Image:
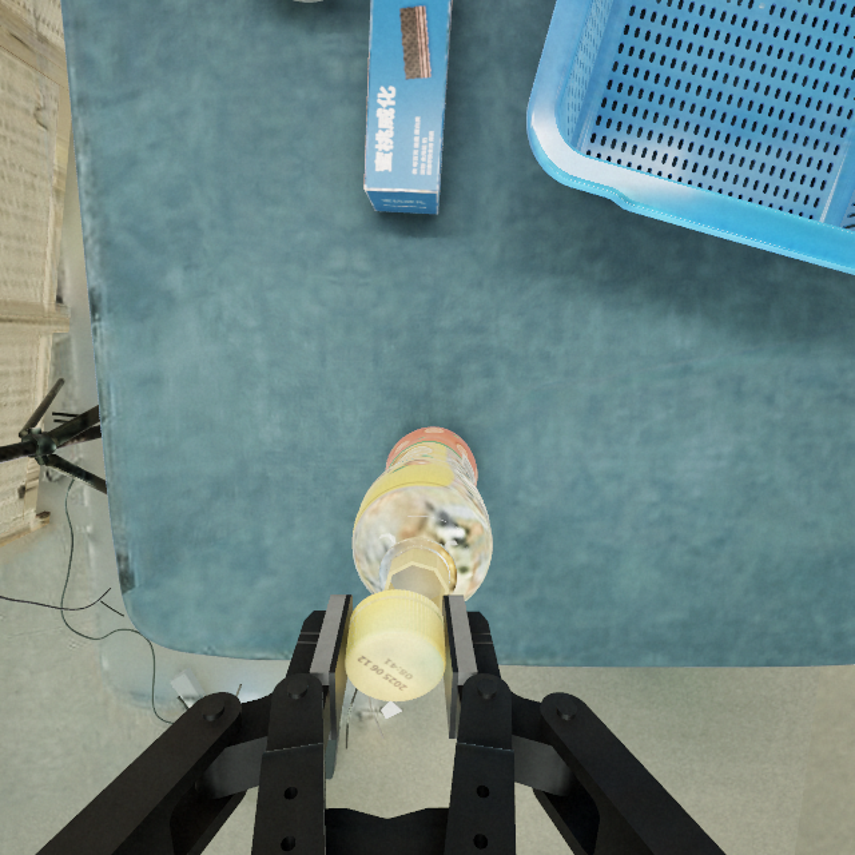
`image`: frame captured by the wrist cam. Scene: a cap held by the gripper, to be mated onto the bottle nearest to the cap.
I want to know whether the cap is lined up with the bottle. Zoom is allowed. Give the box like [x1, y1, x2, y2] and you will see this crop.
[260, 490, 500, 730]
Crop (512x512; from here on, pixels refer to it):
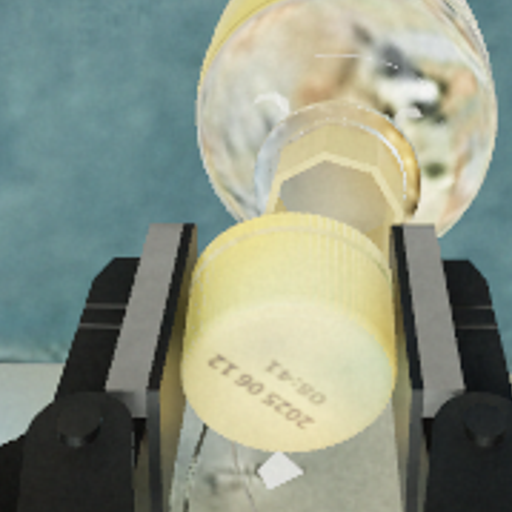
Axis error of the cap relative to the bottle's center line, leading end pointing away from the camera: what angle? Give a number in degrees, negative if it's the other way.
-16
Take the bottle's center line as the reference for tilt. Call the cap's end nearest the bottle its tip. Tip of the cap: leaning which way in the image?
Left
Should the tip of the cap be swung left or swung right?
It should be swung right.
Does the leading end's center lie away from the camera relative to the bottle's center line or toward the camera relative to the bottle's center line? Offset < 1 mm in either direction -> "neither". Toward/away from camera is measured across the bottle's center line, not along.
Toward
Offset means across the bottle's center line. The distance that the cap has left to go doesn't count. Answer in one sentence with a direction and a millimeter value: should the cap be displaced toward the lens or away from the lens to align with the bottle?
It should be displaced 1.8 mm away from the lens.
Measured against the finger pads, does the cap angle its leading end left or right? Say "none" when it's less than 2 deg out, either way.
none
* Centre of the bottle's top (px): (332, 219)
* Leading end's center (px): (292, 289)
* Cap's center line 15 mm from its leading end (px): (289, 373)
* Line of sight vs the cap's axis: 46 deg
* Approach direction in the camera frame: [0.04, -0.15, 0.99]
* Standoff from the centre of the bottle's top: 28.0 mm
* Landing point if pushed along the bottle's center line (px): (308, 205)
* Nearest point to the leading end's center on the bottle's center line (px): (320, 306)
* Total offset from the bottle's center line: 5.0 mm
